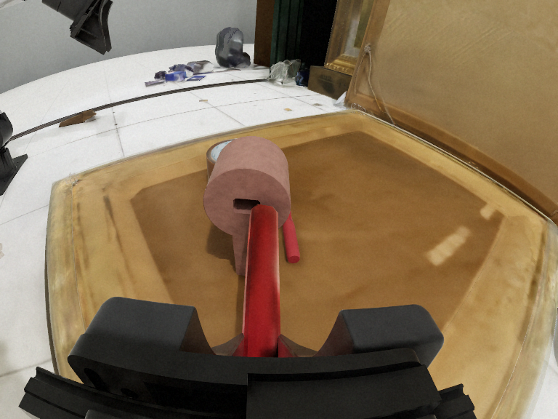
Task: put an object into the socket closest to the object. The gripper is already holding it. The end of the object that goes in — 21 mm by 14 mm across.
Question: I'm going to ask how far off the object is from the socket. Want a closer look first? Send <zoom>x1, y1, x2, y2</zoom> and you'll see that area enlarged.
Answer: <zoom>190, 170, 310, 290</zoom>
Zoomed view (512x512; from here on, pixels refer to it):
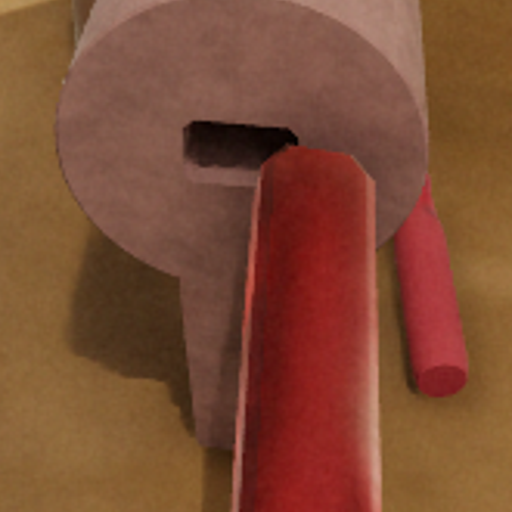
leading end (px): (314, 168)
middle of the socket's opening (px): (239, 155)
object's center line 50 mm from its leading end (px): (305, 391)
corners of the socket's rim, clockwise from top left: (182, 118), (299, 129), (293, 191), (181, 180)
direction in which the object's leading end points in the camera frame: [-0.01, -0.70, 0.71]
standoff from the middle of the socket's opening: 2.3 mm
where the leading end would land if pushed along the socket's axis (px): (314, 160)
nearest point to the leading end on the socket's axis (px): (238, 163)
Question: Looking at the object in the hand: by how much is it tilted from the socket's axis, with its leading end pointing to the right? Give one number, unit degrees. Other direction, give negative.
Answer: -1.0
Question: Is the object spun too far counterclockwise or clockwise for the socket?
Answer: Clockwise
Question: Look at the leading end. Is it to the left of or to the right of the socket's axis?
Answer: right
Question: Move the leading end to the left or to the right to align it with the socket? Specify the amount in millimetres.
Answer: left, 14.2 mm
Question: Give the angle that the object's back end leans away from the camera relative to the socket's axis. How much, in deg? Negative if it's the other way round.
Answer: 6.6
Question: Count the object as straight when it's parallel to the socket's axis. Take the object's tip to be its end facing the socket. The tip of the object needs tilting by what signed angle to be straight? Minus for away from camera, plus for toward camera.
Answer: -6.6°
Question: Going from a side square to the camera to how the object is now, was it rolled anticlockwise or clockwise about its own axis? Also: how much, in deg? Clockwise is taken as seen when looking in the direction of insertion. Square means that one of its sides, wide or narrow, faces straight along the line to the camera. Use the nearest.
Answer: clockwise, 9.9 degrees
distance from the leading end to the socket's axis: 14.2 mm
